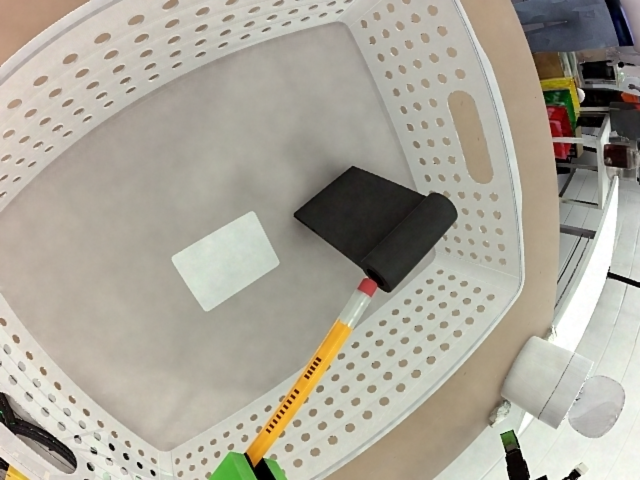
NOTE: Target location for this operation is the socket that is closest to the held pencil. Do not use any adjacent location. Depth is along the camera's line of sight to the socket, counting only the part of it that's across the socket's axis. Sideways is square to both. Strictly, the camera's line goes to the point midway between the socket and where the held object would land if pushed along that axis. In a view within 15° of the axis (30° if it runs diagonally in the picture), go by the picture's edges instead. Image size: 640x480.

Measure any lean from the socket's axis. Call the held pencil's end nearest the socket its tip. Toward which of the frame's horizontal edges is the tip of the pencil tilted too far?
Toward the top edge

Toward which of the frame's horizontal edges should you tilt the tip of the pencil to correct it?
Toward the bottom edge

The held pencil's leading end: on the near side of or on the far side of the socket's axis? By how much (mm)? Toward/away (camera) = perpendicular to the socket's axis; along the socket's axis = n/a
near side, 4.9 mm
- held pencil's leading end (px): (371, 280)
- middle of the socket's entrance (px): (375, 277)
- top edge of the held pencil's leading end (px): (364, 276)
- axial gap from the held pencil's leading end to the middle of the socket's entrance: 3.3 mm
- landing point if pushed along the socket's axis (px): (377, 275)
